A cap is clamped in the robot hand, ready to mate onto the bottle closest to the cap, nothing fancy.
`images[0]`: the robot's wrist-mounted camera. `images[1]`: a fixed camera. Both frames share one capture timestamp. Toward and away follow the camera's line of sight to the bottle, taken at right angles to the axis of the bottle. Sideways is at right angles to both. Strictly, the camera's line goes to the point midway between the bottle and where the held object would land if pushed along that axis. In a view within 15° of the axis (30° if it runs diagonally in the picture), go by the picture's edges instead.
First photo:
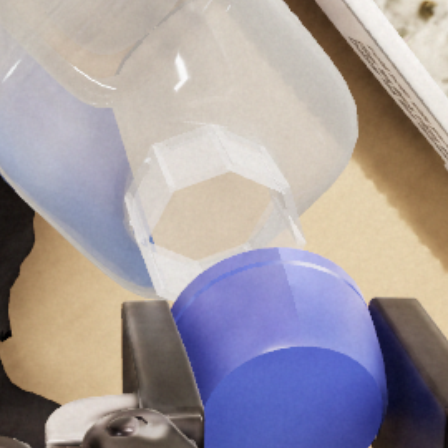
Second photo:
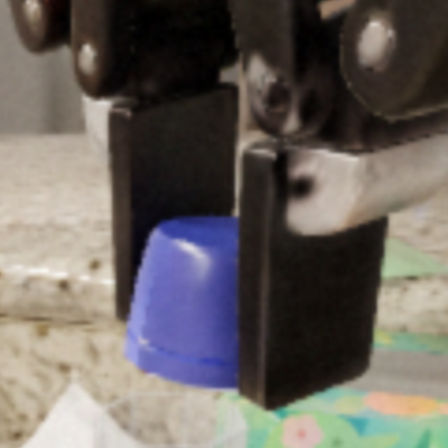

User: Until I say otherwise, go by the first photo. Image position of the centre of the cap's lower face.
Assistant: (263, 333)
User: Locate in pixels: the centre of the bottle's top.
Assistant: (222, 241)
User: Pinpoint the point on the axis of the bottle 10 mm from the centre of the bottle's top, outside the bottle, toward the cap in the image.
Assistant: (235, 270)
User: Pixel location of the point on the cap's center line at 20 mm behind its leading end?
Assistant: (289, 414)
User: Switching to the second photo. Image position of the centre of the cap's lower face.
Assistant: (215, 361)
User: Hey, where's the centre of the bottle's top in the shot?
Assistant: (168, 418)
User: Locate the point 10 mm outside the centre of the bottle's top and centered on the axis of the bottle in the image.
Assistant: (171, 360)
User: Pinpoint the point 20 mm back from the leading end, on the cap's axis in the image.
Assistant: (234, 242)
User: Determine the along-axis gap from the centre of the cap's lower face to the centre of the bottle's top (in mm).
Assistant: 5 mm
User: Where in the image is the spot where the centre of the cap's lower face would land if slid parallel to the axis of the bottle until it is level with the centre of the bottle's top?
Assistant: (212, 391)
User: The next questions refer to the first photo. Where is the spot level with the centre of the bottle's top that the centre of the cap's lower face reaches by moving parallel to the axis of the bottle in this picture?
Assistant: (255, 316)
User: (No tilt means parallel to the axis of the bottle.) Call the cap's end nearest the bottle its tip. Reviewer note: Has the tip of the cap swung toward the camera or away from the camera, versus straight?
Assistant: The tip has swung 3° toward the camera.
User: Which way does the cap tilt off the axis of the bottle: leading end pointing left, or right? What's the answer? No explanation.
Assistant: Right
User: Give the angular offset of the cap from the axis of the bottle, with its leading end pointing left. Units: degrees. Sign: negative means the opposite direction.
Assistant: -4
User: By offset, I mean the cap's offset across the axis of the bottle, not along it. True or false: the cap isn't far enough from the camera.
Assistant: False
